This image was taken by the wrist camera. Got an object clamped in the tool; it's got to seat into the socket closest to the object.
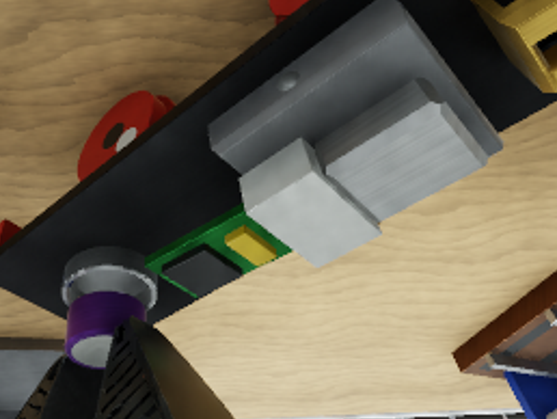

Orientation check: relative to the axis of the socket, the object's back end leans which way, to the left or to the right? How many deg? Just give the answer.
Right, 2°

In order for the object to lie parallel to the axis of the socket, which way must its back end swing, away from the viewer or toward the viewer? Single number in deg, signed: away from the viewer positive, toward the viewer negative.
-2
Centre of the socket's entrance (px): [109, 295]
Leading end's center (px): [107, 310]
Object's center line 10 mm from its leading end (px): [105, 352]
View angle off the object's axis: 60°
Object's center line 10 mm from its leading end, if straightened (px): [104, 351]
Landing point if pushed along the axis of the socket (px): [108, 296]
